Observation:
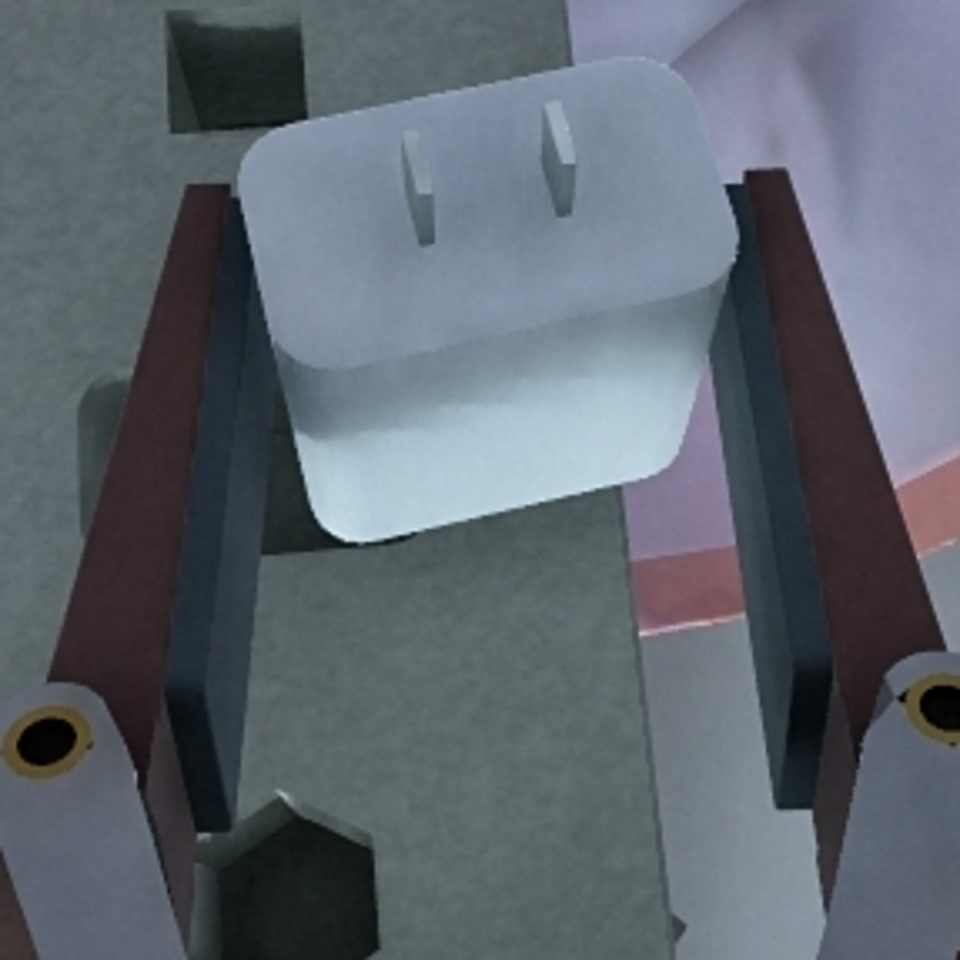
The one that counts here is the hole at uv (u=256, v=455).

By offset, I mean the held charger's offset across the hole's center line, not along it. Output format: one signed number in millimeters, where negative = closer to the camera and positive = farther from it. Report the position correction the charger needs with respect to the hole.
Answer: 6.1
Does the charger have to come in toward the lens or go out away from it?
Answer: out
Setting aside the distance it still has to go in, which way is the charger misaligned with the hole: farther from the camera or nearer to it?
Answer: Nearer
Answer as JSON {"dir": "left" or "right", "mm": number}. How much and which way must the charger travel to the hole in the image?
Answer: {"dir": "left", "mm": 27.6}
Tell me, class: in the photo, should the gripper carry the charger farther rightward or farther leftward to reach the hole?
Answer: It should carry it farther leftward.
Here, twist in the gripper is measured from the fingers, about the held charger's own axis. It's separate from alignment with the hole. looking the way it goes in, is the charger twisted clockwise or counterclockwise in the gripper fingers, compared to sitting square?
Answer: counterclockwise
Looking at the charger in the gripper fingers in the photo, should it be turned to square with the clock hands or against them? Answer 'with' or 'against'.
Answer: with
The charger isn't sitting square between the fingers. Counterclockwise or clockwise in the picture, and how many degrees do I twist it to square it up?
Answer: Clockwise, 12°
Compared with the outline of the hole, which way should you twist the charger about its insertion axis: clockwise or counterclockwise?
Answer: Twist it clockwise.
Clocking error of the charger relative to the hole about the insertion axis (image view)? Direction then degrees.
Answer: CCW 9 deg
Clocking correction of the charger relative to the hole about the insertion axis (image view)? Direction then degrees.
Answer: CW 9 deg
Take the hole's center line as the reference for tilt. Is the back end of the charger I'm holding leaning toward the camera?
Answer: No.
